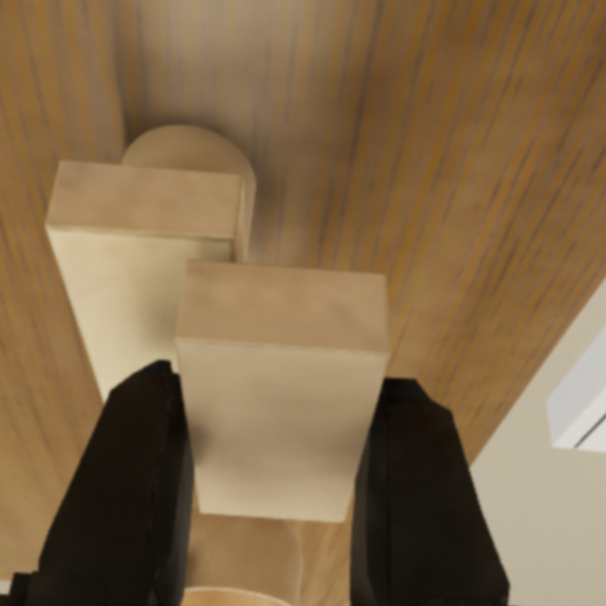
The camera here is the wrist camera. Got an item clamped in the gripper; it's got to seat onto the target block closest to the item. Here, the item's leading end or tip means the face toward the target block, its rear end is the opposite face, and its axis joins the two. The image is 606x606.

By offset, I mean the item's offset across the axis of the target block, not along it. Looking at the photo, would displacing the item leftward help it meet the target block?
Yes
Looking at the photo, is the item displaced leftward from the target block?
No
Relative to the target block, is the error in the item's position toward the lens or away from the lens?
Toward the lens
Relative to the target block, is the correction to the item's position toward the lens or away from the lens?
Away from the lens
